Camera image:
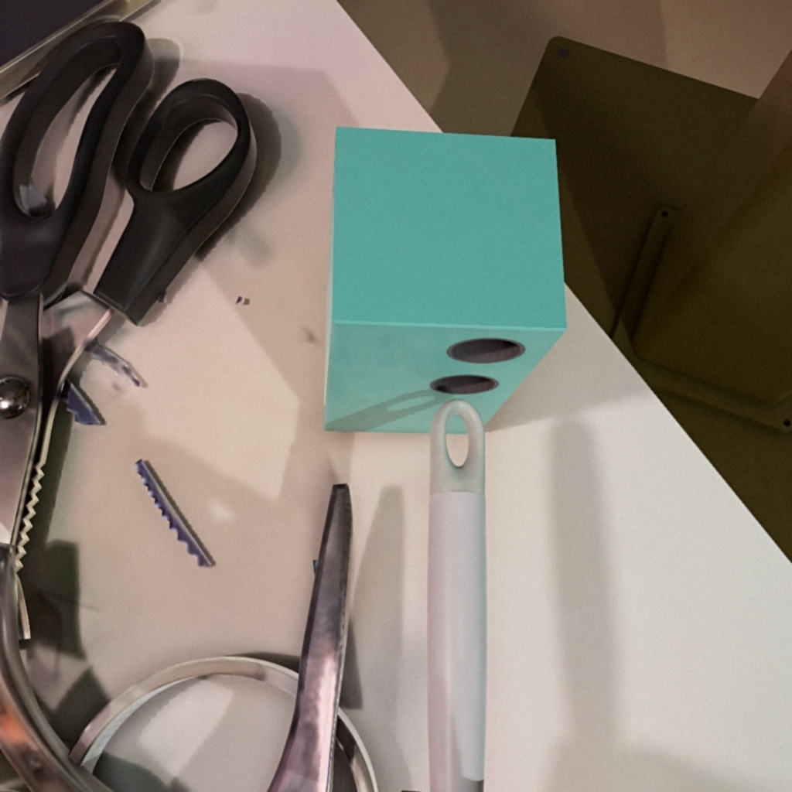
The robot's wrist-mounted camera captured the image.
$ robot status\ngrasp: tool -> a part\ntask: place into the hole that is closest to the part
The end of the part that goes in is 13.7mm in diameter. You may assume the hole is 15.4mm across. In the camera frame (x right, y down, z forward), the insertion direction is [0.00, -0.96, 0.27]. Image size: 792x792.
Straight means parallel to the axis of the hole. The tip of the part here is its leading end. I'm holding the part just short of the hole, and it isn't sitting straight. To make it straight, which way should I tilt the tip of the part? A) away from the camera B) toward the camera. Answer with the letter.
B
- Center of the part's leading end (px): x=457, y=399
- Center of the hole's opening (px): x=464, y=384
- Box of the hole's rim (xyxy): [433, 375, 495, 393]
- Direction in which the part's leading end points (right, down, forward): [0.02, -0.94, 0.33]
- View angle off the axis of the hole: 73.4°
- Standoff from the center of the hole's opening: 4 mm
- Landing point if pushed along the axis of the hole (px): x=456, y=385
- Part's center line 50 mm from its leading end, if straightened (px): x=462, y=607
